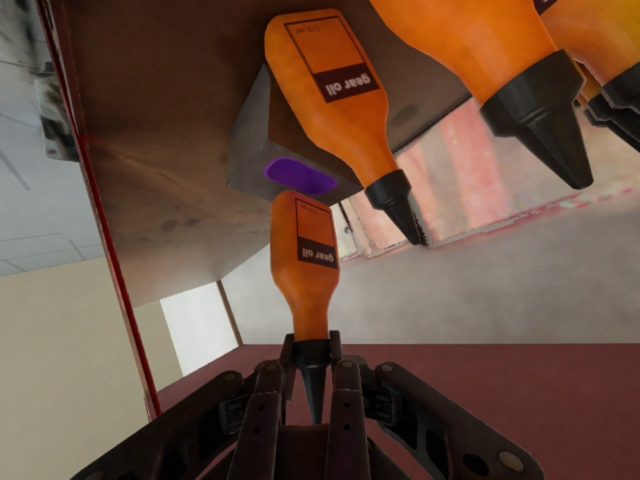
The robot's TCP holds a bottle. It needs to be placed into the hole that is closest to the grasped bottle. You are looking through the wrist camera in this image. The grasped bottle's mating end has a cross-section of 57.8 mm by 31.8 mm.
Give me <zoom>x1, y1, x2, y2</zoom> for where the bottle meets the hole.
<zoom>70, 110, 440, 480</zoom>
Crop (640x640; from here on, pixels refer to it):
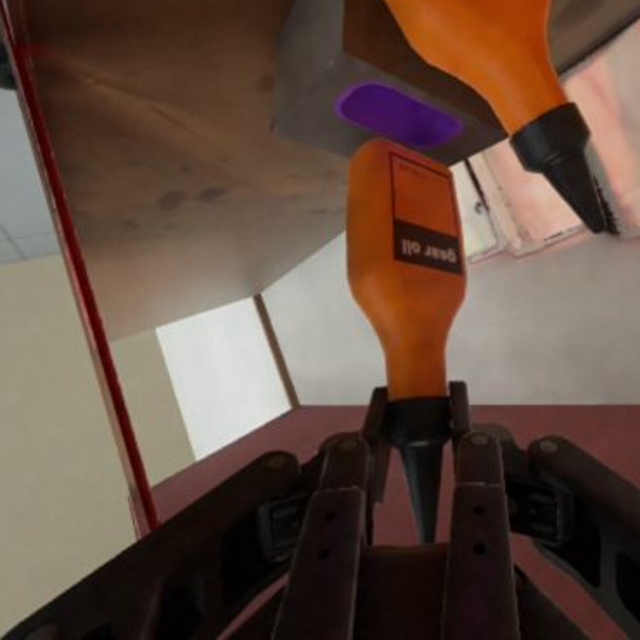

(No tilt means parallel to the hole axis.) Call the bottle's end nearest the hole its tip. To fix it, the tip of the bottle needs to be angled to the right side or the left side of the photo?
It needs to be angled to the right side.

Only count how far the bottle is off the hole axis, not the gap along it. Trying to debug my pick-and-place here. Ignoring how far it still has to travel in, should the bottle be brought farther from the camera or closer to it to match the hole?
Closer

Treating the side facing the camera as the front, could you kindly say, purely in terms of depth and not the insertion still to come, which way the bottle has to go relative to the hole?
Toward the front

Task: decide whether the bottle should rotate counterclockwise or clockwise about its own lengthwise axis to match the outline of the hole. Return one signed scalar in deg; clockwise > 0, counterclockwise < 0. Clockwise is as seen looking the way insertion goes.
2

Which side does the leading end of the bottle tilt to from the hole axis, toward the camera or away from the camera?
Away

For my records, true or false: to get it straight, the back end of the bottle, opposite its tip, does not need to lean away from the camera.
False

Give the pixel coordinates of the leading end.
(402, 165)

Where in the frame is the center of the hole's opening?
(401, 119)

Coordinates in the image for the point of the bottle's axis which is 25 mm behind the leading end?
(405, 204)

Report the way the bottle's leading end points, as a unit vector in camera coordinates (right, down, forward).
[-0.09, -0.86, 0.50]

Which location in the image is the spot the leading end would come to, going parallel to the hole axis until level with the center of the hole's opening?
(402, 144)

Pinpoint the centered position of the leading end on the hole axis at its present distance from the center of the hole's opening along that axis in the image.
(401, 143)
